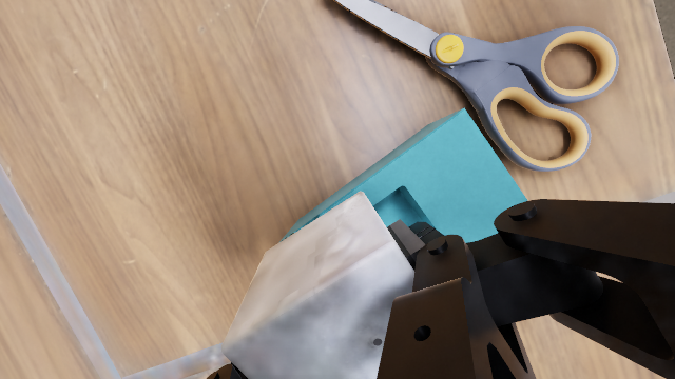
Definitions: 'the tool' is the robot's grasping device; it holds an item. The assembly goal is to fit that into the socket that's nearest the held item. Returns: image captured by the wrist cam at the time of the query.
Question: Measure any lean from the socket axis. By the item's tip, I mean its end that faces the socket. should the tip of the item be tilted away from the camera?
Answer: yes
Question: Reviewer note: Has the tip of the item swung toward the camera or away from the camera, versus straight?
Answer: The tip has swung 8.3° toward the camera.
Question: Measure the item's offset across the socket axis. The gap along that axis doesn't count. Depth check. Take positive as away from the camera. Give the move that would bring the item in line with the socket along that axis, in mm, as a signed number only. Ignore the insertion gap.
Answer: +6.2
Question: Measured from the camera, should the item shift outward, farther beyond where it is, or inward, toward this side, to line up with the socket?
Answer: Outward
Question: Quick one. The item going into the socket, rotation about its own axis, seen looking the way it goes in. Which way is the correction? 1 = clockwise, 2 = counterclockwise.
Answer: 2
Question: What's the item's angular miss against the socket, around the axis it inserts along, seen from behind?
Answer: 3.6 degrees clockwise
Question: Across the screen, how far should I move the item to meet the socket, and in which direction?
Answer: 22.3 mm to the right
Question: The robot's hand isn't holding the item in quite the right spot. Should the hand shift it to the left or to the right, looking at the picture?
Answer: It should shift it to the right.
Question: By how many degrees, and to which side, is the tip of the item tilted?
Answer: 4.4° to the left
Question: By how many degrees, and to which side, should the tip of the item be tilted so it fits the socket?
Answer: 4.4° to the right
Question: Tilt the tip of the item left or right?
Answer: Right
